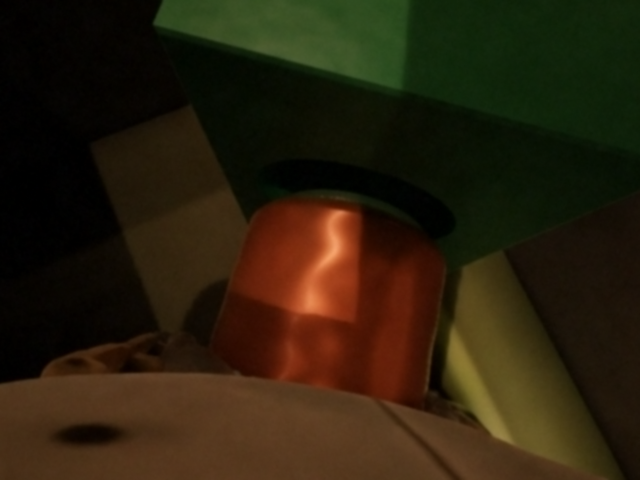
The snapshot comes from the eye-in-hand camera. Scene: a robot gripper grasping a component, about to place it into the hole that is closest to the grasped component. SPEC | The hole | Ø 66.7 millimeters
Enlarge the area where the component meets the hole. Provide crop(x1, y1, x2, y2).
crop(180, 30, 570, 420)
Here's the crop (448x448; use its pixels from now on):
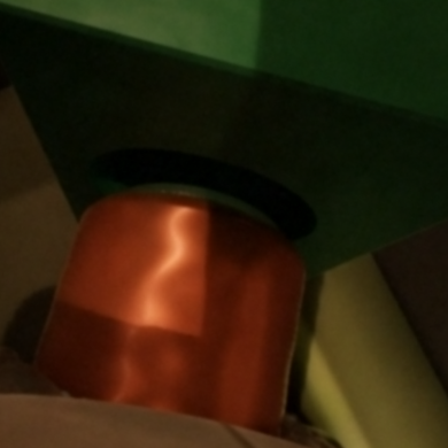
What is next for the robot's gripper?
Swing the component's tail end 5.0 degrees away from the camera, pivoting on its leading end. Move the component 0.8 mm left and 3.0 mm toward the camera. Then slide it straight in.
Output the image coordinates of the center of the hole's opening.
(198, 204)
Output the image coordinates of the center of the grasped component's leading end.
(197, 221)
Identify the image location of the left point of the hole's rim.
(88, 176)
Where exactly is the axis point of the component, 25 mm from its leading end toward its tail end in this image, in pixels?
(177, 302)
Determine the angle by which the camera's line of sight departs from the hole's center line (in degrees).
71.4 degrees
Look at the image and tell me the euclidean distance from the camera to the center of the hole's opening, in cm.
14.1 cm
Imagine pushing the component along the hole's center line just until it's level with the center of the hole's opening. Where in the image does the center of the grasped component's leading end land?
(200, 207)
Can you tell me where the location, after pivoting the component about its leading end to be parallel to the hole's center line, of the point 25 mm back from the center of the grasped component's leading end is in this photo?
(175, 303)
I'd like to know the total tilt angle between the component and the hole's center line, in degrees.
5.0 degrees
